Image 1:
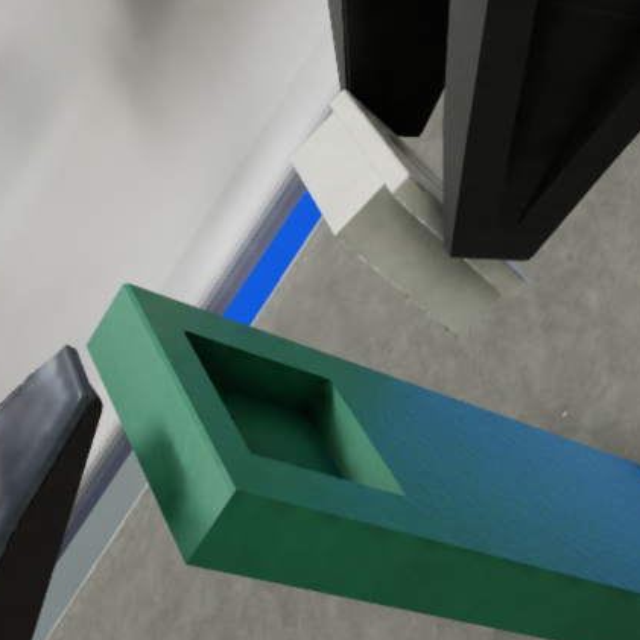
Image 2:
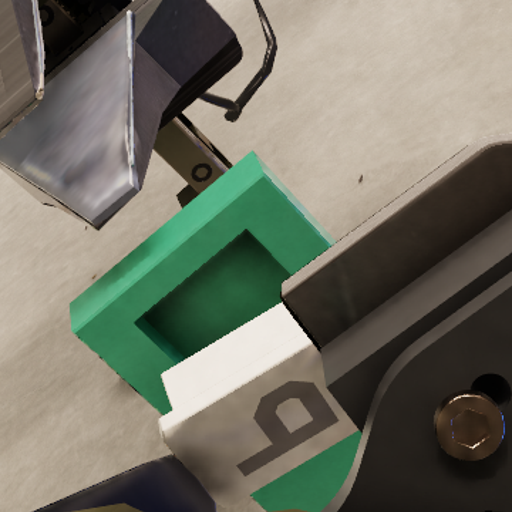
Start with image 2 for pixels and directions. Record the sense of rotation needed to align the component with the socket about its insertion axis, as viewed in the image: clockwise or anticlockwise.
anticlockwise

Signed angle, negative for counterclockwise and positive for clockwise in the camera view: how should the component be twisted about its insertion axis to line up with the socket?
-10°

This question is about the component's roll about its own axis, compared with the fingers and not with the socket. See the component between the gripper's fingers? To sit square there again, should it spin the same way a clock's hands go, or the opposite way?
It should spin the opposite way to a clock's hands, by 7°.

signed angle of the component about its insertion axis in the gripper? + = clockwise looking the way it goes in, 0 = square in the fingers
+7°

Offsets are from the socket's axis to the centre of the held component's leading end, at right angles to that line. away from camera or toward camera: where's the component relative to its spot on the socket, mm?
toward camera, 3.6 mm

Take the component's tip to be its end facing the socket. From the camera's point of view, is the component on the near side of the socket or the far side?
The near side.

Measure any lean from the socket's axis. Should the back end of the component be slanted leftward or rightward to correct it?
It should be slanted leftward.

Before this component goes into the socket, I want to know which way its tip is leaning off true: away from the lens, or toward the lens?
Toward the lens

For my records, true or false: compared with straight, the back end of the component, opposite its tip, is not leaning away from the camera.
False

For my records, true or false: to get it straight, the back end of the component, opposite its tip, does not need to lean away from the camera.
True
